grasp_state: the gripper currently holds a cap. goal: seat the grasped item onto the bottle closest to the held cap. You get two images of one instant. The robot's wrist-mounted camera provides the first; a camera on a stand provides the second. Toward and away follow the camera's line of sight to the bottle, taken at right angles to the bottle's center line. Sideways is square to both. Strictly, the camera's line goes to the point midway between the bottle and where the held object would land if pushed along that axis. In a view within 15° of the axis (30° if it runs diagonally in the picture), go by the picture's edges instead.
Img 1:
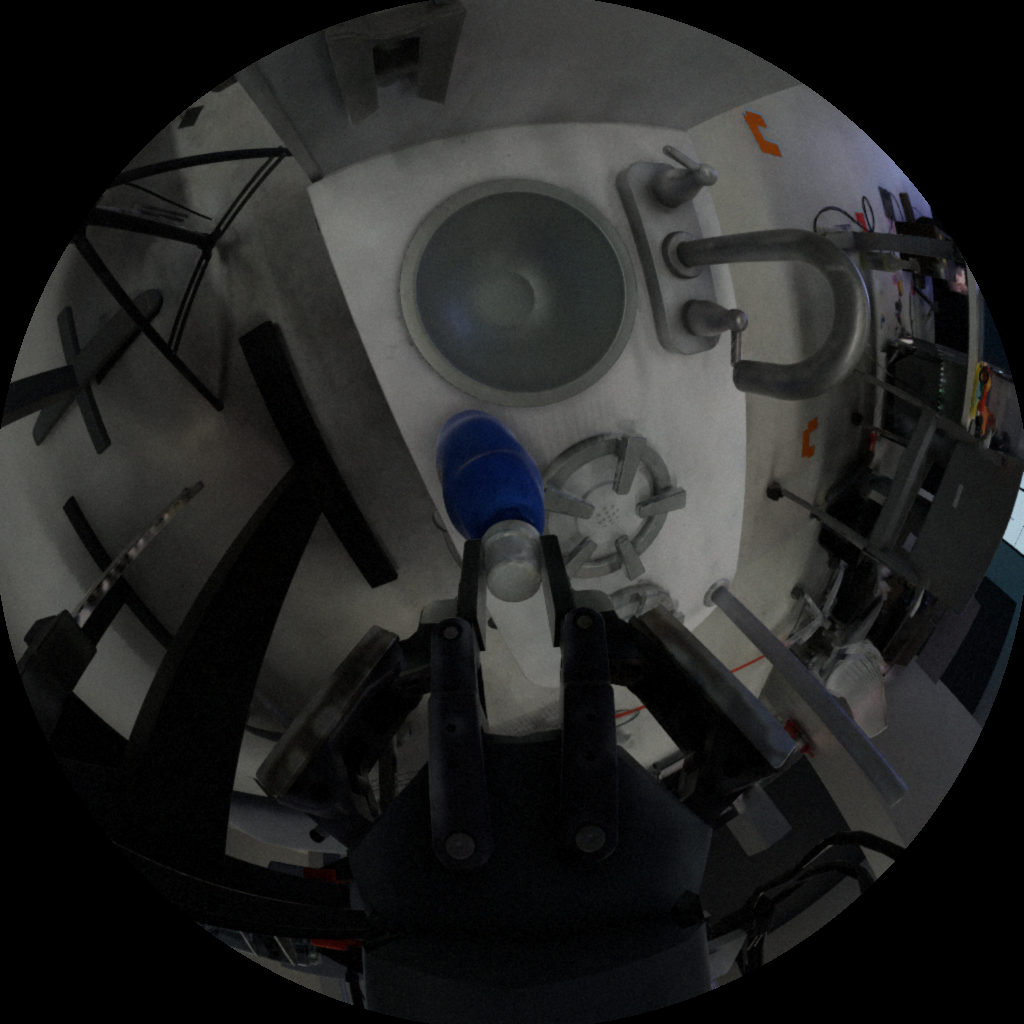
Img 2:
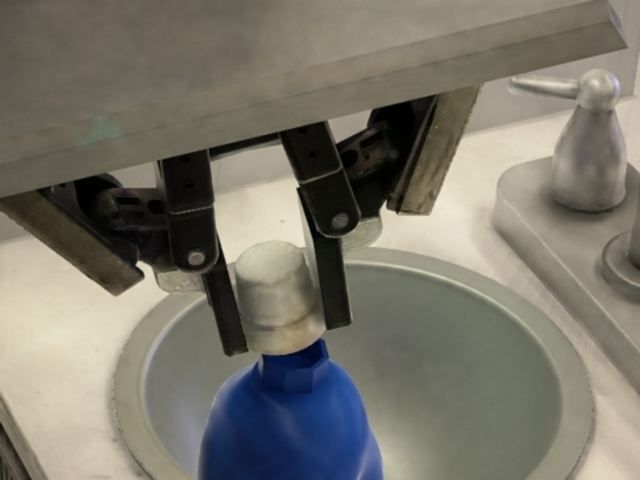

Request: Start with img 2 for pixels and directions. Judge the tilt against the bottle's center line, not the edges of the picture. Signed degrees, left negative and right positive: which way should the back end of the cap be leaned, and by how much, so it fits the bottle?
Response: +11°
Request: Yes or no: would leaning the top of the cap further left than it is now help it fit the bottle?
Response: no
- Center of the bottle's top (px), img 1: [514, 535]
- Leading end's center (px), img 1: [511, 546]
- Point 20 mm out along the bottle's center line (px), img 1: [527, 562]
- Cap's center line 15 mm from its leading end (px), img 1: [513, 568]
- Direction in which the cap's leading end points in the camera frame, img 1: [-0.05, -0.47, 0.88]
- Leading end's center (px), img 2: [283, 327]
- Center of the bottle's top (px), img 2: [293, 350]
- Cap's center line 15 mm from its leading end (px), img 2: [274, 285]
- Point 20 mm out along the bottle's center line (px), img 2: [296, 293]
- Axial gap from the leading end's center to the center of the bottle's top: 0.0081 m
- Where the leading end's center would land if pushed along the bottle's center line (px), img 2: [282, 350]
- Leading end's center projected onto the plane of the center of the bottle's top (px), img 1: [506, 535]
